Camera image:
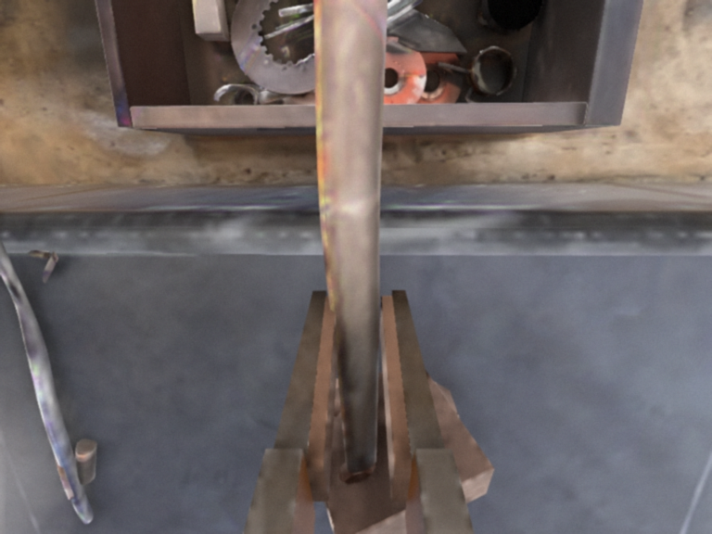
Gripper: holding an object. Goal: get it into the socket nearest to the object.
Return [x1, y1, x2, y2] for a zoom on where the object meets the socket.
[270, 380, 400, 510]
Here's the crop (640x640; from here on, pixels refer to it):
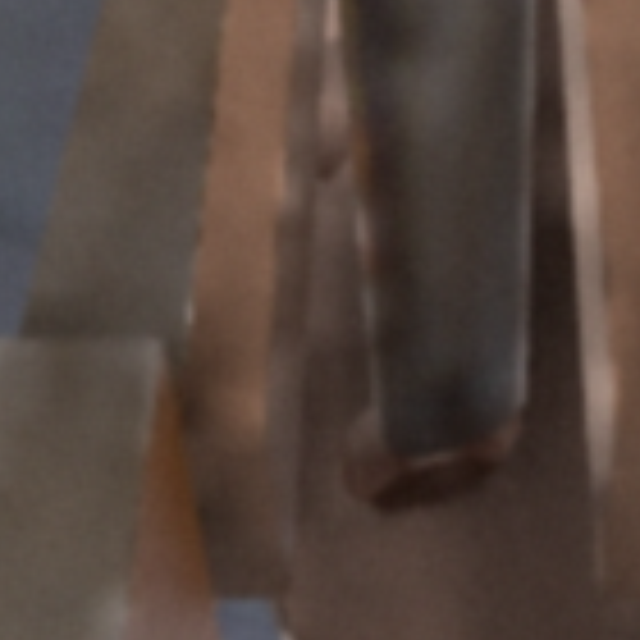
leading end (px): [450, 426]
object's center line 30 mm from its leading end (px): [445, 91]
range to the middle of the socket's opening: 14.4 cm
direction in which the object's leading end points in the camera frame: [0.02, 0.92, 0.40]
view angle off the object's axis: 38°
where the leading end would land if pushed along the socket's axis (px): [452, 446]
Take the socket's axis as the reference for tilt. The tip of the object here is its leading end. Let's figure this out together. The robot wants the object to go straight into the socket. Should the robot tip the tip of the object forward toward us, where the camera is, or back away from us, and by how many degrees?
Back away from us, 11 degrees.
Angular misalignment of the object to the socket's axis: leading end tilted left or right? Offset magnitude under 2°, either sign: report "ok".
left
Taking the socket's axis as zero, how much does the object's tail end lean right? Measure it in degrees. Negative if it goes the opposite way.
+3
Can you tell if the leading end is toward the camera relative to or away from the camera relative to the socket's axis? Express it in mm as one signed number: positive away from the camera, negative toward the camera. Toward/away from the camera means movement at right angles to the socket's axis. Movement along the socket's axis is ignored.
-0.6
